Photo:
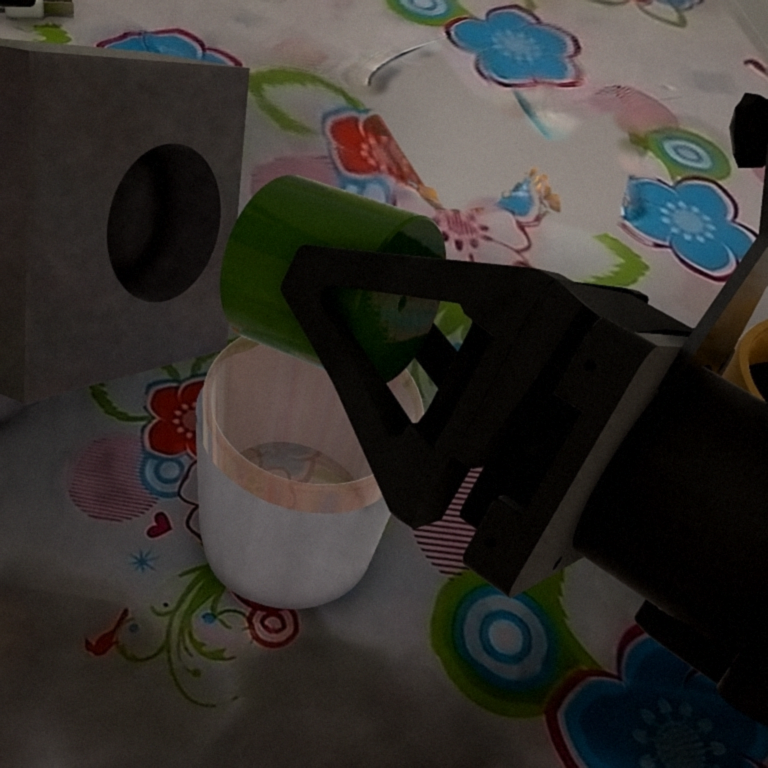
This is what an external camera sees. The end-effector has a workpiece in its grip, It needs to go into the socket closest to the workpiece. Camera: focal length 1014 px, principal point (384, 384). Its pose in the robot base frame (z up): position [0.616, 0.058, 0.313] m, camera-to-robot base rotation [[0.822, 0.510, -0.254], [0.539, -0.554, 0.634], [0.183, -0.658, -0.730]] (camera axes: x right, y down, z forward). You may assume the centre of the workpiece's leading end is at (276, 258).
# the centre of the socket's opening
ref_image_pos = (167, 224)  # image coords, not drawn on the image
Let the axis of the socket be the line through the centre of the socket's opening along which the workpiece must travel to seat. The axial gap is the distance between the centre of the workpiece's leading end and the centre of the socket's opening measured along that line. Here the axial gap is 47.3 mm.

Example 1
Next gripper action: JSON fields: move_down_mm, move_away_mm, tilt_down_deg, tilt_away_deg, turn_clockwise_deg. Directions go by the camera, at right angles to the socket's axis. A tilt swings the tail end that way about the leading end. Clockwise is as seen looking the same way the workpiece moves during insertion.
{"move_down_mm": -1.5, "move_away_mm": 1.8, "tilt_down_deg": -4, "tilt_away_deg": -2, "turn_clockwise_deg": 0}

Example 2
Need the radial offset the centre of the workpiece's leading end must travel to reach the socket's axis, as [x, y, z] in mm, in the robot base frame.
[0.0, 2.3, 0.1]

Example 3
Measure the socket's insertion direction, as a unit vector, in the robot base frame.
[-0.95, 0.00, -0.32]
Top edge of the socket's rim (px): (186, 145)
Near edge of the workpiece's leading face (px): (226, 245)
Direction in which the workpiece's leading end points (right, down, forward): [-0.84, -0.34, 0.43]
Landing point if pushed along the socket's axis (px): (162, 227)
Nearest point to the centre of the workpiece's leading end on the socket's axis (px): (280, 255)
